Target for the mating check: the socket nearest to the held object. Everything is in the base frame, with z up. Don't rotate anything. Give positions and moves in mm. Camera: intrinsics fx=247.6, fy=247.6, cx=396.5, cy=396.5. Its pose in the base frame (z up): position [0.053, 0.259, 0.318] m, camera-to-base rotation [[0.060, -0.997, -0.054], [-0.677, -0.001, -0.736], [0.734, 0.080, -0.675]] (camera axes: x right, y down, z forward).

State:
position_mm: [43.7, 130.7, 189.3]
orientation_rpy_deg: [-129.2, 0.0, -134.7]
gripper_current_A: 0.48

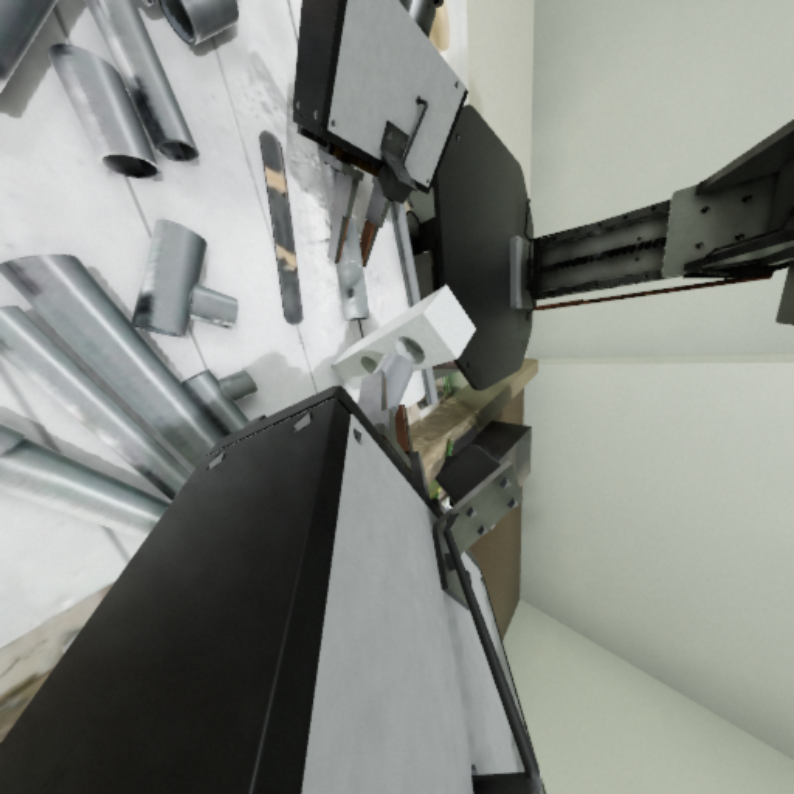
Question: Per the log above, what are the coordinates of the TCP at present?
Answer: [43.7, 130.7, 189.3]
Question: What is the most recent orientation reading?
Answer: [-129.2, 0.0, -134.7]
